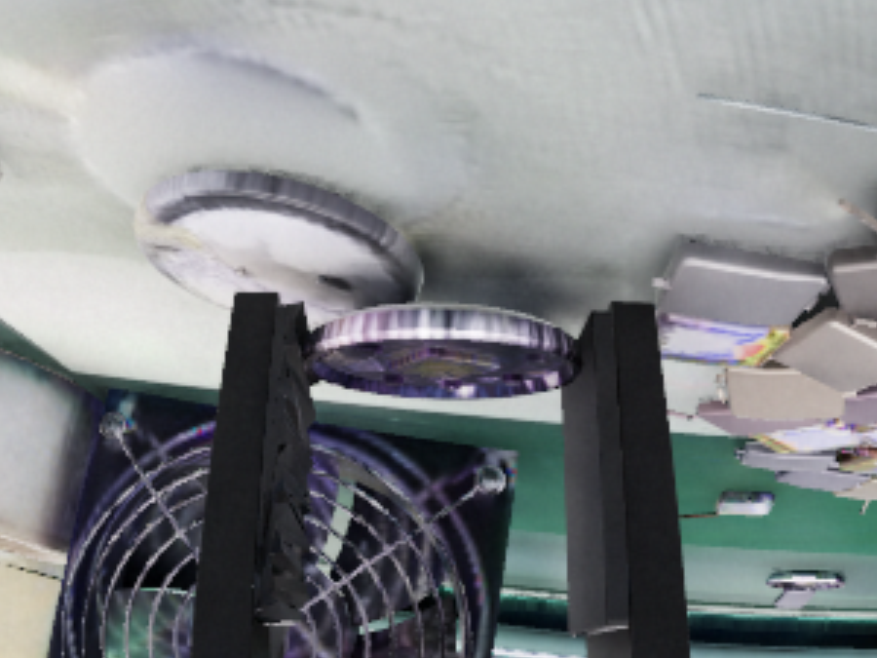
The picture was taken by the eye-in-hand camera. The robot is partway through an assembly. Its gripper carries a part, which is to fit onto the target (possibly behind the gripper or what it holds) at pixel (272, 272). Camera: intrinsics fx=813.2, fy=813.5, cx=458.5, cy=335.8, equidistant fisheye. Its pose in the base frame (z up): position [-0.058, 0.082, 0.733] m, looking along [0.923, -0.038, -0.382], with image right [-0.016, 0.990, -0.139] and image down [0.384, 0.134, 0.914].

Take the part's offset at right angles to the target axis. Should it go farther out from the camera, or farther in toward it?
Farther out from the camera, 7.4 mm.

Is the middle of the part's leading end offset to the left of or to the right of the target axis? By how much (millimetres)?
29.3 mm right

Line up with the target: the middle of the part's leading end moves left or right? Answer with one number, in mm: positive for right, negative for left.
-29.3

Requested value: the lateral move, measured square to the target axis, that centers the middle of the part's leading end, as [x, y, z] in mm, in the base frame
[1.8, -30.2, 0.0]

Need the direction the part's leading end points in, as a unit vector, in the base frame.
[-0.13, -0.12, -0.98]

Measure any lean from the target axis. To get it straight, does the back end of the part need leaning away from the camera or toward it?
Toward the camera

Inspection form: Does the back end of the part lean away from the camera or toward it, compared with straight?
The back end leans 6° away from the camera.

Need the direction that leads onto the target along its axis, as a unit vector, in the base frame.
[0.00, 0.00, -1.00]

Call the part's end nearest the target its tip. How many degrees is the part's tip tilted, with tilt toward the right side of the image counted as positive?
-8°

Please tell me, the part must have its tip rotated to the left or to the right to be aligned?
To the right.

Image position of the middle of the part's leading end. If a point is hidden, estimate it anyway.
[442, 333]

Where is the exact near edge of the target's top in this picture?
[271, 197]

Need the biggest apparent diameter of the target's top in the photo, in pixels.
293

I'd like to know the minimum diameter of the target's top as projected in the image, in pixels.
125

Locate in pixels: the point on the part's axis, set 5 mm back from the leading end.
[442, 364]

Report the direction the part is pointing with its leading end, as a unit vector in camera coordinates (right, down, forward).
[0.02, -0.96, 0.26]

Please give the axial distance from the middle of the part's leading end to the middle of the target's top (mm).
7.6

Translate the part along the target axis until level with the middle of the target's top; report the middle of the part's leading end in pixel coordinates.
[449, 290]

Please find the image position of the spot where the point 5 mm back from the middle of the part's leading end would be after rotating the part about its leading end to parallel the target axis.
[438, 363]
